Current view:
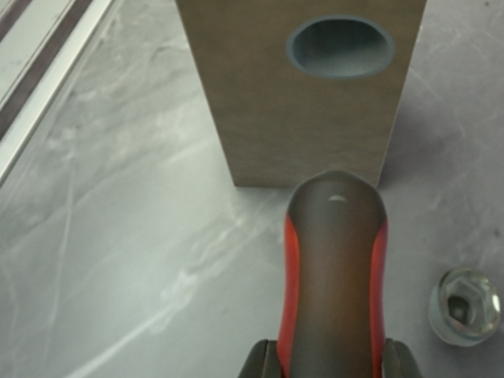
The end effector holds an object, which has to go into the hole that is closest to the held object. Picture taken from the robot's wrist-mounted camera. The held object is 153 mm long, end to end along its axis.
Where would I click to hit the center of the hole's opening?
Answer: (340, 50)
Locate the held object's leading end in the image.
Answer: (338, 174)
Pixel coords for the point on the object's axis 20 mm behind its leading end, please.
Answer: (333, 287)
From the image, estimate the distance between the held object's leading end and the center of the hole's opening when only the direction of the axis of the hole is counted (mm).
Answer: 28.9
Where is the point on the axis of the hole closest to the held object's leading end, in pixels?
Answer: (338, 169)
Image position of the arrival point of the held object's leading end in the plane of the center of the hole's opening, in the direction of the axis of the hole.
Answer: (339, 56)
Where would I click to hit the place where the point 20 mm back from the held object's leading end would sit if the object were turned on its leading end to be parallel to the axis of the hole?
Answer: (336, 284)
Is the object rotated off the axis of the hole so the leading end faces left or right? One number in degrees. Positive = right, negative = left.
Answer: 1
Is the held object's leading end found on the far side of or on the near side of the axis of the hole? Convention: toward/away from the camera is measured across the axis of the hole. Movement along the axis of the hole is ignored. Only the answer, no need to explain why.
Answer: far side
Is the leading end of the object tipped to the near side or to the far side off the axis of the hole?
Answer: near side
